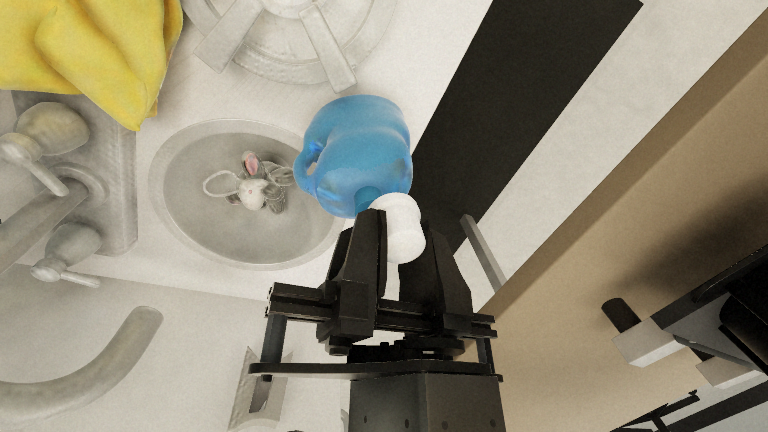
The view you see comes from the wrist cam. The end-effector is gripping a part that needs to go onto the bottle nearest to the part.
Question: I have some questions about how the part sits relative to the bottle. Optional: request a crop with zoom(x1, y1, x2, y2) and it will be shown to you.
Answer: zoom(320, 160, 450, 290)
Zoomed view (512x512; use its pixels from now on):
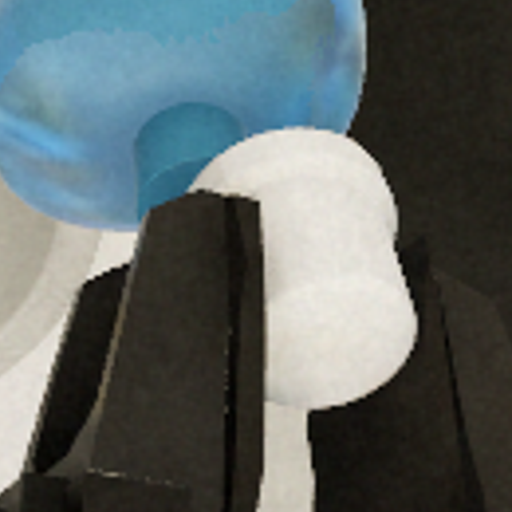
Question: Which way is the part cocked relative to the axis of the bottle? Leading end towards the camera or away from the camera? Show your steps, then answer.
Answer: If it were straight, the part would be seen about 39° from end-on
It's seen about 41° from end-on
Its back end leans 41 - 39 = 2° away from the camera, so its leading end points towards the camera
Answer: towards
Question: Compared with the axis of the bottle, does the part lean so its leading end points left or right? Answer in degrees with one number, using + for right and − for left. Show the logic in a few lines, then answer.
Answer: Leading end at (283, 211)
20 mm back along its center line: (321, 327)
If it were straight, that would be at (308, 323)
The difference has a component of 11.9 px right
At about 9.17 px/mm, that's 11.9 / 9.17 = 1.3 mm
Its back end leans asin(1.3 / 20) = 4° that way, so its leading end points left
Answer: -4
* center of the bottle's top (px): (200, 210)
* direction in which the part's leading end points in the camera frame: [-0.19, -0.63, 0.75]
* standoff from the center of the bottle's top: 2.3 mm
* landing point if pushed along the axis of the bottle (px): (280, 200)
